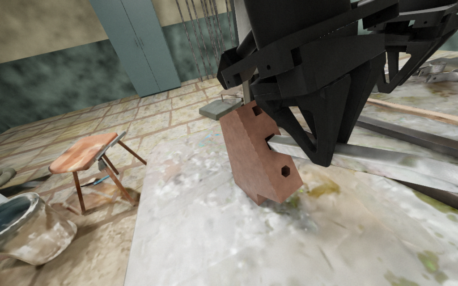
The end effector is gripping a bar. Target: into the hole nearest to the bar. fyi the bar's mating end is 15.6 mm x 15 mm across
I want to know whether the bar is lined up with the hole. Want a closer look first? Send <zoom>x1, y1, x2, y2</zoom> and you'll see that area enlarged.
<zoom>230, 100, 330, 200</zoom>
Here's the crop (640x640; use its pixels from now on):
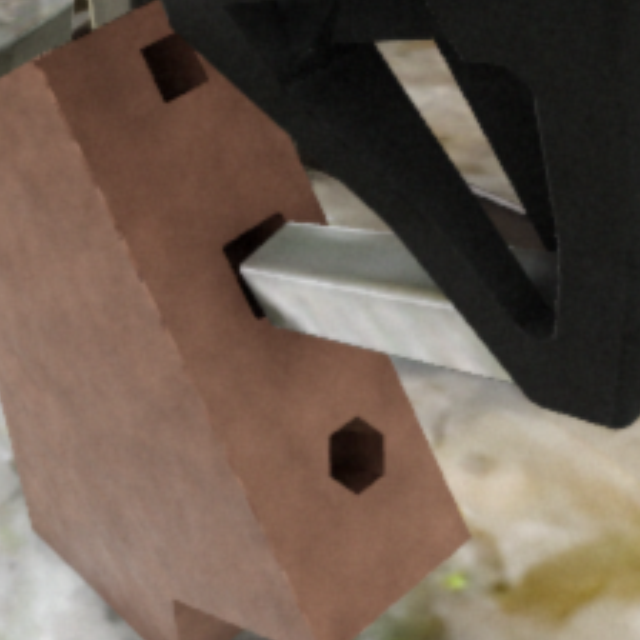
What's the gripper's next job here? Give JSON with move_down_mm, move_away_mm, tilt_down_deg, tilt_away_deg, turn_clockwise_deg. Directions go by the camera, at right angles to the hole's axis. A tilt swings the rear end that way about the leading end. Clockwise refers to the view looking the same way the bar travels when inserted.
{"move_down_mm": -1.7, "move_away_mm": 0.6, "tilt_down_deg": -10, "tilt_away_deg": -2, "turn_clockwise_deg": 11}
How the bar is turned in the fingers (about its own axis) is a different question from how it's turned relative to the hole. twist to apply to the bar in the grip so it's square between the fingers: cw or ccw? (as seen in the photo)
cw
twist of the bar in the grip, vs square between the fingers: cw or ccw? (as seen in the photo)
ccw
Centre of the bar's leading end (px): (277, 273)
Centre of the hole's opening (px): (268, 265)
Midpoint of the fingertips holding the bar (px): (621, 385)
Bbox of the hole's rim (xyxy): [221, 210, 314, 322]
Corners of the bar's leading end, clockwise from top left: (234, 266), (286, 219), (319, 280), (269, 327)
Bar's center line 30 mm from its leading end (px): (395, 295)
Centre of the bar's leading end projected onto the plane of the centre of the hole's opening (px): (266, 274)
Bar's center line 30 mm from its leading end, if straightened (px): (389, 263)
